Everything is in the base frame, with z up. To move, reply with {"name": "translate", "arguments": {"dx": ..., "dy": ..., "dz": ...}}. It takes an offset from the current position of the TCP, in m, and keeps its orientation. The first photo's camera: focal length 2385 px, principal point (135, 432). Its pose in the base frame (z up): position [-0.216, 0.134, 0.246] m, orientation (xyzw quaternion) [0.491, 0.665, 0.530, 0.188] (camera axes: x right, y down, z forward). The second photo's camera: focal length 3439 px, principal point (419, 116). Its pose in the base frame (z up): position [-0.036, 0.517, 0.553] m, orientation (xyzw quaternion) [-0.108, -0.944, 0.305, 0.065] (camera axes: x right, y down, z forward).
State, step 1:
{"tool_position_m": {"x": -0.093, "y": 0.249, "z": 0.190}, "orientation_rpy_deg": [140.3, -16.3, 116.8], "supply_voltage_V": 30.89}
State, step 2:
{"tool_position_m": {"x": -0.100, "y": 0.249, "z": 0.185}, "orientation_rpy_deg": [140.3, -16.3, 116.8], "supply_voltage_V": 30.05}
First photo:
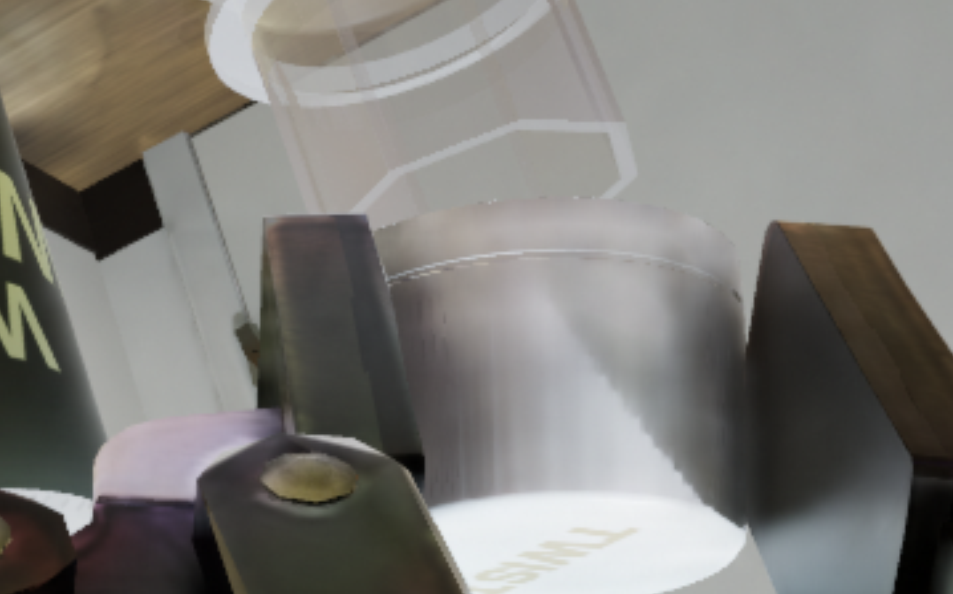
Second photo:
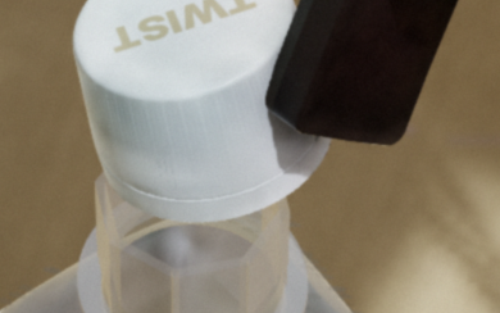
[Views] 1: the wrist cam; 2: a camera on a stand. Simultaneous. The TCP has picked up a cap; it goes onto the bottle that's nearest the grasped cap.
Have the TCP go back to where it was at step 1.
{"name": "translate", "arguments": {"dx": 0.007, "dy": 0.000, "dz": 0.005}}

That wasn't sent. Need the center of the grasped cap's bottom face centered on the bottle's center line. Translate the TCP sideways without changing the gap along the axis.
{"name": "translate", "arguments": {"dx": 0.004, "dy": 0.003, "dz": 0.000}}

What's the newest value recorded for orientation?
[140.3, -16.3, 116.8]
